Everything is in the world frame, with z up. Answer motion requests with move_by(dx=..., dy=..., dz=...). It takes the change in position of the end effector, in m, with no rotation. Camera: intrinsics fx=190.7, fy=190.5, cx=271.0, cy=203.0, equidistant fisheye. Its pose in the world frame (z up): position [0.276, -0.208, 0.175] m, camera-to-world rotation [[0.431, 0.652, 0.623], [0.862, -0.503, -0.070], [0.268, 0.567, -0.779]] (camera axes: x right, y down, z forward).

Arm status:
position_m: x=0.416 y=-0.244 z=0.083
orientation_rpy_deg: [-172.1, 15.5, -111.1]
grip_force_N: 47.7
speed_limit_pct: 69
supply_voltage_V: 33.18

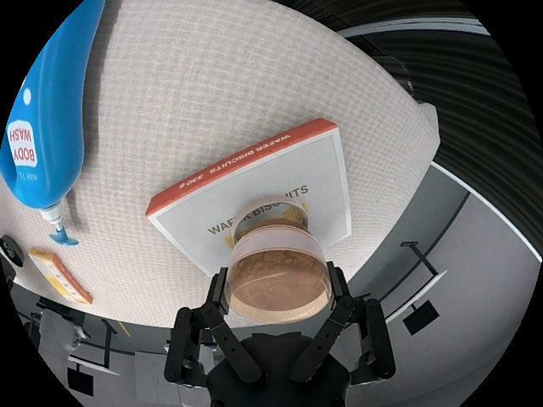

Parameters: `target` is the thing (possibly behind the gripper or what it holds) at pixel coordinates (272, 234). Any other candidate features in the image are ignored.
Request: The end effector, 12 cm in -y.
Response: move_by(dx=0.000, dy=-0.120, dz=0.000)
